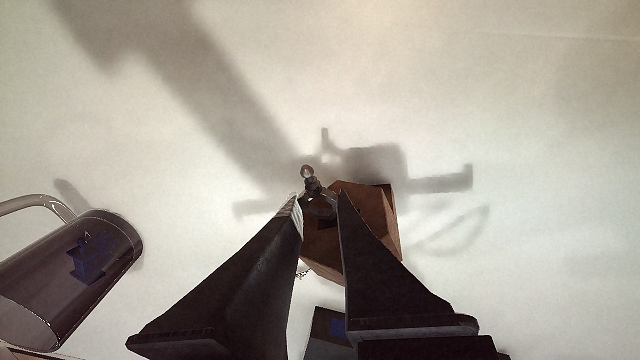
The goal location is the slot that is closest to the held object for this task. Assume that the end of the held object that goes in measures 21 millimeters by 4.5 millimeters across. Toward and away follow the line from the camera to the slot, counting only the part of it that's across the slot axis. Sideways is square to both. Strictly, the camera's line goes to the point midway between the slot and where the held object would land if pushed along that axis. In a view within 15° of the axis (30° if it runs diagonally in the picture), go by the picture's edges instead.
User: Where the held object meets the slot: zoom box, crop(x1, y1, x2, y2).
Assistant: crop(260, 150, 380, 270)
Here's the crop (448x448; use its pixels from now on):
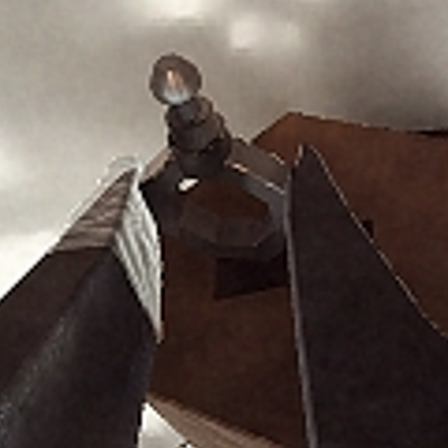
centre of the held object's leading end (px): (244, 246)
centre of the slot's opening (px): (292, 260)
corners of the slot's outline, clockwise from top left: (215, 256), (371, 217), (376, 264), (213, 301)
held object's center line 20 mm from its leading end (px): (205, 154)
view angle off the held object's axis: 39°
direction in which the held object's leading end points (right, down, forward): [0.26, 0.67, 0.70]
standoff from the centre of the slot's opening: 7.3 mm
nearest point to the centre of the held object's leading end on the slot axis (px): (272, 232)
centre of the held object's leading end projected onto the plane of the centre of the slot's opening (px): (264, 273)
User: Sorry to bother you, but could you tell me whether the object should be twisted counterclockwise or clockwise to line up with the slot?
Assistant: Counterclockwise
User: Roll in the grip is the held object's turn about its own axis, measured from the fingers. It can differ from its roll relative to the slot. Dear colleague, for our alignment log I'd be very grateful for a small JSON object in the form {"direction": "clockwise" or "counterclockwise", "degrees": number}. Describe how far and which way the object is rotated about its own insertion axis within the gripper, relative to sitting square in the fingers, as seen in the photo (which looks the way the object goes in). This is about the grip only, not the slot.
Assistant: {"direction": "clockwise", "degrees": 13}
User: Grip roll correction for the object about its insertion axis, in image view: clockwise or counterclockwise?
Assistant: counterclockwise
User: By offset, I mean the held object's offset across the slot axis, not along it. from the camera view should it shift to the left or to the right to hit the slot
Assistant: to the right
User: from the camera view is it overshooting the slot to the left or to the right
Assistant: to the left
